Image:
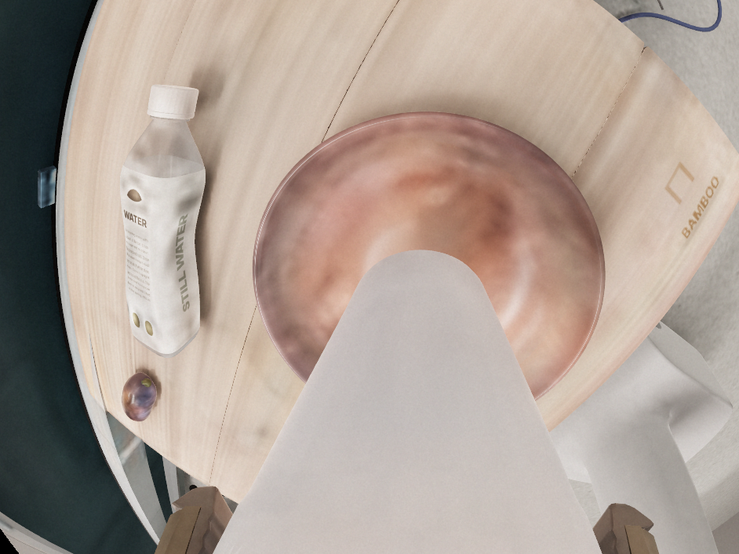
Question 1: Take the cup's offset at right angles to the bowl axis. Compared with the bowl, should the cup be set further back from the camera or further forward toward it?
Further back
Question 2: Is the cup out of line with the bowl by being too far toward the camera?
Yes
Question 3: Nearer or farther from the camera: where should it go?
farther
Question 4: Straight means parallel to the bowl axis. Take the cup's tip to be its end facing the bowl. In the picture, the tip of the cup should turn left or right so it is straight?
right
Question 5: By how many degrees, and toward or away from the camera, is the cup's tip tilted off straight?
11 degrees, toward the camera.
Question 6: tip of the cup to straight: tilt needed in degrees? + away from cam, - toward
+11°
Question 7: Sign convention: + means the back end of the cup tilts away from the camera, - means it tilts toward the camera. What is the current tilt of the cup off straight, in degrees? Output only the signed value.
+11
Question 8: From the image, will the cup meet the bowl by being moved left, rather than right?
No
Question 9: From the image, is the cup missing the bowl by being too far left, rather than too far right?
Yes
